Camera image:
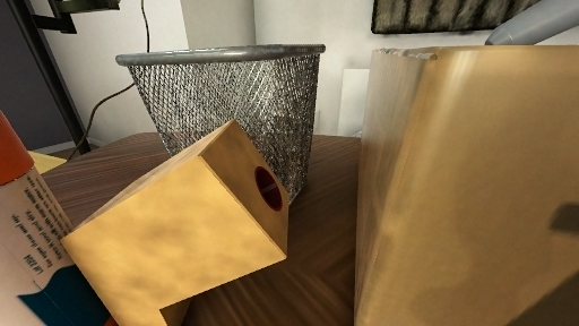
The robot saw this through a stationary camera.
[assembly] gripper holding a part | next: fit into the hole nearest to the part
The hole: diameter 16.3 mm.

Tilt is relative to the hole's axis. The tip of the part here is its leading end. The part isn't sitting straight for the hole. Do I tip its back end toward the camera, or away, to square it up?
Away
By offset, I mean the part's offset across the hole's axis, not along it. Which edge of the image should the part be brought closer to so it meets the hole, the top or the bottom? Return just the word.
bottom
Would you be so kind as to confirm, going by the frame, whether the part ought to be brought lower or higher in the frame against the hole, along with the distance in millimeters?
Lower, 7.3 mm
